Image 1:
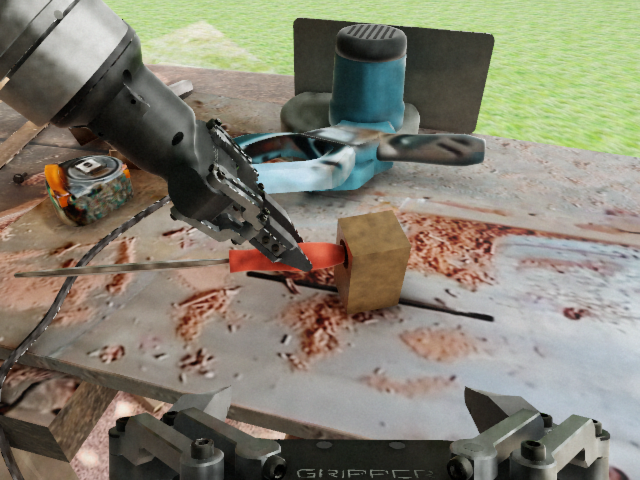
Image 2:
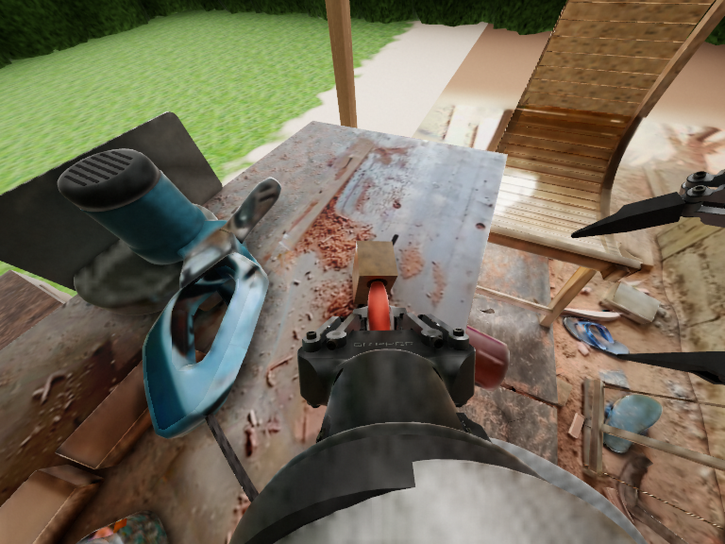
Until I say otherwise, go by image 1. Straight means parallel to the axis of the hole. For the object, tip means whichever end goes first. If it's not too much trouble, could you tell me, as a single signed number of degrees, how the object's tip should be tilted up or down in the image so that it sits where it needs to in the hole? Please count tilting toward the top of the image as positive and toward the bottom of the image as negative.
+6°

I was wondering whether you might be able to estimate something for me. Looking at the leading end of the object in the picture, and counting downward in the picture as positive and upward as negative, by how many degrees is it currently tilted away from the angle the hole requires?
+6°
